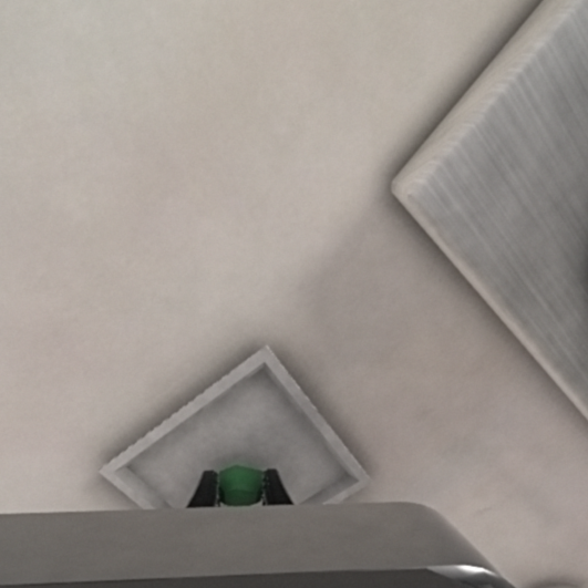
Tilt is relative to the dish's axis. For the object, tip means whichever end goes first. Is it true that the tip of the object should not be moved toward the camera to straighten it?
Yes
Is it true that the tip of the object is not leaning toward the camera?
No
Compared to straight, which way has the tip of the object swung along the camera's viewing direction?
Toward the camera
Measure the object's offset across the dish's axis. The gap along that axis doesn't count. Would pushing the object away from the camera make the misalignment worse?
No
